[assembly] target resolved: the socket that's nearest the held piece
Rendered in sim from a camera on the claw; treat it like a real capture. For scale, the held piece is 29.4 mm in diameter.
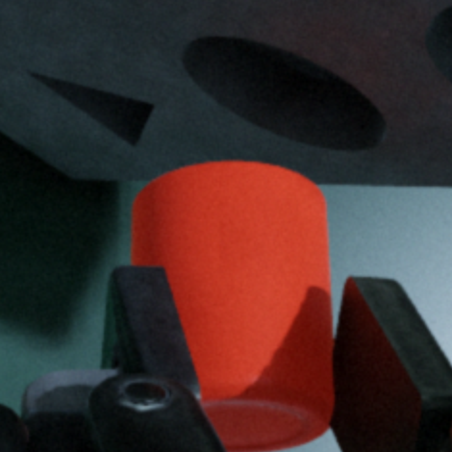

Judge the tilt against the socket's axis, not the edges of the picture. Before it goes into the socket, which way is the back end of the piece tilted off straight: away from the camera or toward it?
The back end is tilted 14° toward the camera.
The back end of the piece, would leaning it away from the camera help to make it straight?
Yes
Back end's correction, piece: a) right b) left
b
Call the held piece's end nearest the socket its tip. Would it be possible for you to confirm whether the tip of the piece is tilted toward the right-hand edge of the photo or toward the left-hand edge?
It is tilted toward the left-hand edge.
